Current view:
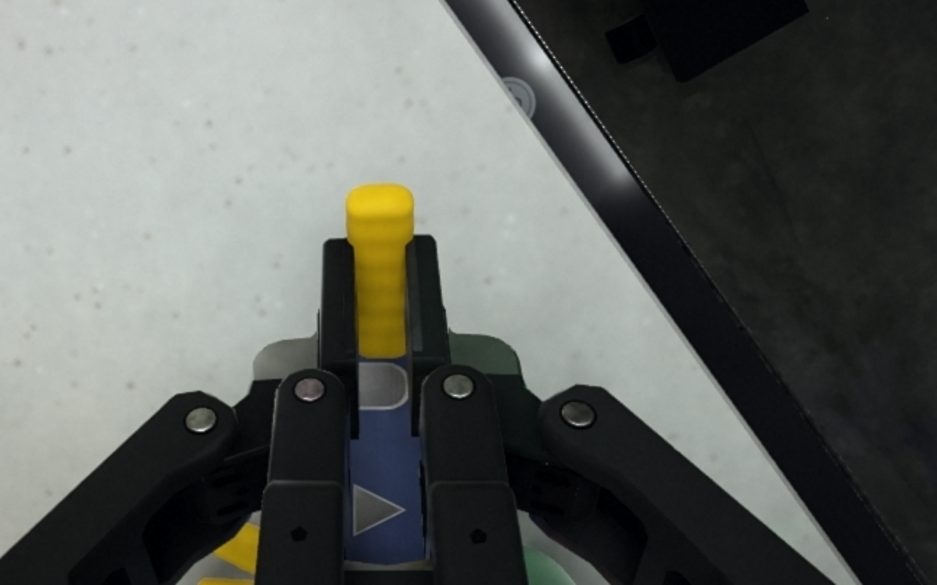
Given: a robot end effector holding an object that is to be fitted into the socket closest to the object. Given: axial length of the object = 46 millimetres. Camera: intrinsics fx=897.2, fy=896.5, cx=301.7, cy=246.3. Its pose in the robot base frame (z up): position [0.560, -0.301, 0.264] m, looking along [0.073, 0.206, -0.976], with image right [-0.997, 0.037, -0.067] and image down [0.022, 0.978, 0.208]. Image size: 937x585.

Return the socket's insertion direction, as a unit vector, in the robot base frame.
[0.01, 0.88, -0.48]
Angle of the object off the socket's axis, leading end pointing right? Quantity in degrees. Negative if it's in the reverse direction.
+1
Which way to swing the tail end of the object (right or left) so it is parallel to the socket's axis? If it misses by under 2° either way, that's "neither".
neither
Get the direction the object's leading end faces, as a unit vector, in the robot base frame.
[0.00, 0.88, -0.48]
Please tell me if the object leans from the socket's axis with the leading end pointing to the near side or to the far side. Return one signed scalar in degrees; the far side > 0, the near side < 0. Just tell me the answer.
0
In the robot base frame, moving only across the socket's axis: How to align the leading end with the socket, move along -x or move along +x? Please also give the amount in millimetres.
3.0 mm +x
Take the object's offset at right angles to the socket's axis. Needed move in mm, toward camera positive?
2.2 mm
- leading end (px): [381, 349]
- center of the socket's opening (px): [369, 385]
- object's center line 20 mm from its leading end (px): [381, 285]
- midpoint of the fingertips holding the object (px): [380, 268]
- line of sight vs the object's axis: 43°
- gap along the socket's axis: 10.1 mm
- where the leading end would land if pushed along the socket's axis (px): [381, 378]
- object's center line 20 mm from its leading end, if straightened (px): [382, 285]
